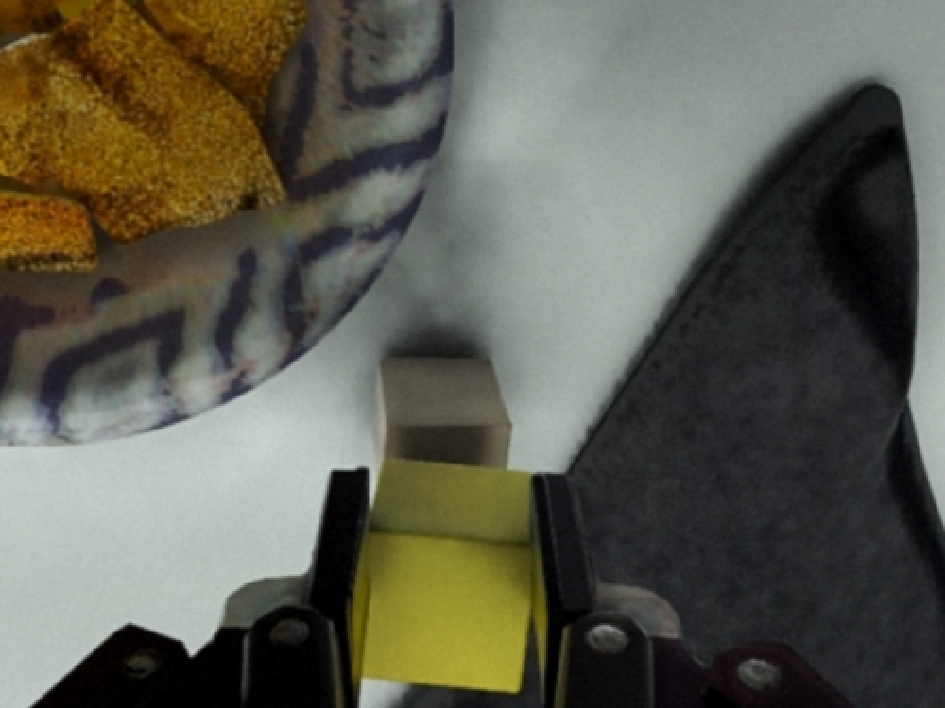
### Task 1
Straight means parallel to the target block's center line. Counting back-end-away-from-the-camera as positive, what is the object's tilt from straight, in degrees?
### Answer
-11 degrees
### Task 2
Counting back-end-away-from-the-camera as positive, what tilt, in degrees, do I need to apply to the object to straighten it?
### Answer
11 degrees
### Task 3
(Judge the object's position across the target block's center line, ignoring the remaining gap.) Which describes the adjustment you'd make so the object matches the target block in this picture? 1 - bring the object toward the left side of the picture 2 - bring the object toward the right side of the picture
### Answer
2
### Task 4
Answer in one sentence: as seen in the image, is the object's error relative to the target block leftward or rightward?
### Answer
Its error is leftward.
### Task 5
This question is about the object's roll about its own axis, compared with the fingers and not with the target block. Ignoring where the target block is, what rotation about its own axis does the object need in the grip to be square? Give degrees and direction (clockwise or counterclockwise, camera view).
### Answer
6° counterclockwise
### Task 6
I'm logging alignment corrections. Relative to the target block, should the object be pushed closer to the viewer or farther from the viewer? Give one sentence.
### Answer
It should be pushed closer to the viewer.
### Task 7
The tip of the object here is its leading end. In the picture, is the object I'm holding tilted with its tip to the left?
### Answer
No
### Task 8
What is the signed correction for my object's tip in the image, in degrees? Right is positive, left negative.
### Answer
-7°
